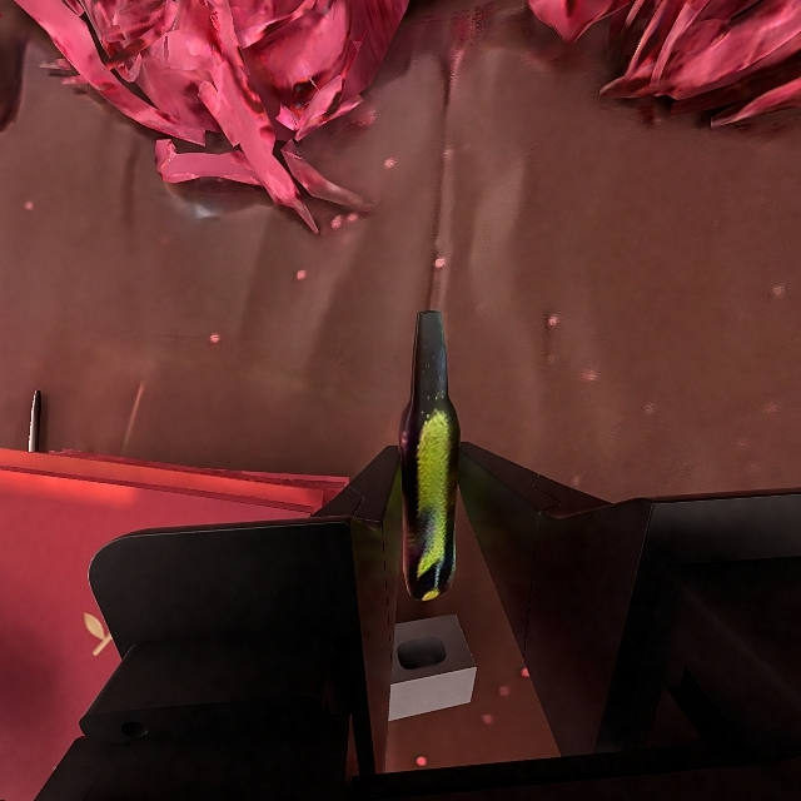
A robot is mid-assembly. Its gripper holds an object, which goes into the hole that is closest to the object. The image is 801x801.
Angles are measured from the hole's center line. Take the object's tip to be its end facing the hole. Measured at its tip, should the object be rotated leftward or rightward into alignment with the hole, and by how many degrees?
Leftward, 4°
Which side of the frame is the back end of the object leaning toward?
Left
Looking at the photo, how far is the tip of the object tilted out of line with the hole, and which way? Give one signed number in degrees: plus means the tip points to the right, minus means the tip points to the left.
4°
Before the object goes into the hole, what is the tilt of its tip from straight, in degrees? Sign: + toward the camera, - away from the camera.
-7°
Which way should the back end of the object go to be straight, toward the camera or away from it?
Away from the camera, by 7°.
